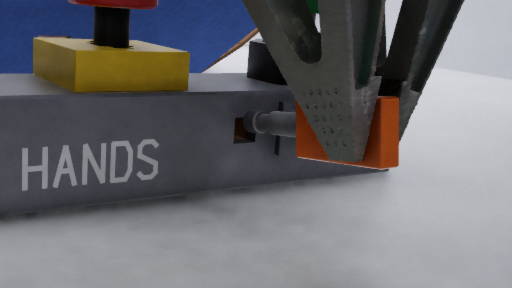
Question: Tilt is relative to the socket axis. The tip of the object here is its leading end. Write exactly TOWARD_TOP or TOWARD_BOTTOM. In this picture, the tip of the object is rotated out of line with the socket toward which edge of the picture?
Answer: TOWARD_BOTTOM
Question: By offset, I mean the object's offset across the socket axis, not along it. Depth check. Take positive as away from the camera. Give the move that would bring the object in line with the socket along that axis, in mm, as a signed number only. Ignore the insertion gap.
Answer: +2
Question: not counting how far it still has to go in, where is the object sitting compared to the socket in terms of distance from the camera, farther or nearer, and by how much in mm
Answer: nearer, 2 mm
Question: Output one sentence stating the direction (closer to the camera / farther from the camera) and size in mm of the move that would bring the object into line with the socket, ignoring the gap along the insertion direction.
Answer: Move it 2 mm farther from the camera.
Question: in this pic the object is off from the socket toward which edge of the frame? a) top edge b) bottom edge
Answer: a
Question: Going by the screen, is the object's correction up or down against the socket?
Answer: The correction is down on the screen.
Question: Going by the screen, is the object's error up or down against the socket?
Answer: The error is up on the screen.
